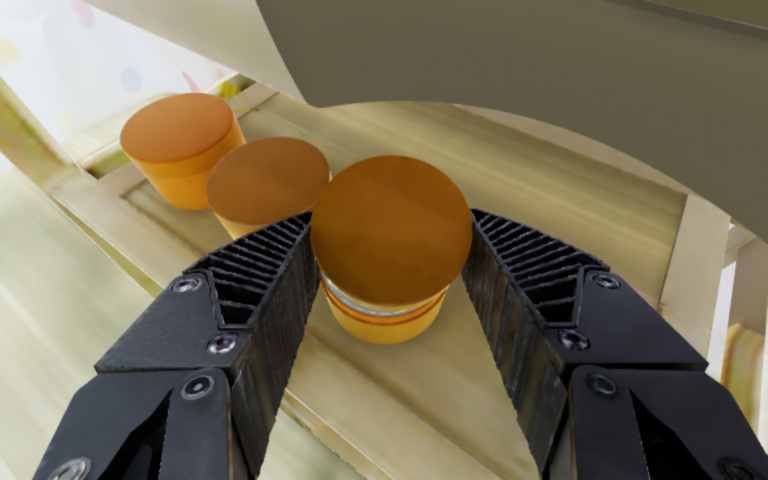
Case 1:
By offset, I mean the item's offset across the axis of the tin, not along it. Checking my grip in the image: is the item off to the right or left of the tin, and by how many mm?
Right, 2 mm

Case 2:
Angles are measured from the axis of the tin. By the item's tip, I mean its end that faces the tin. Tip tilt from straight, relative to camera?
15° away from the camera.
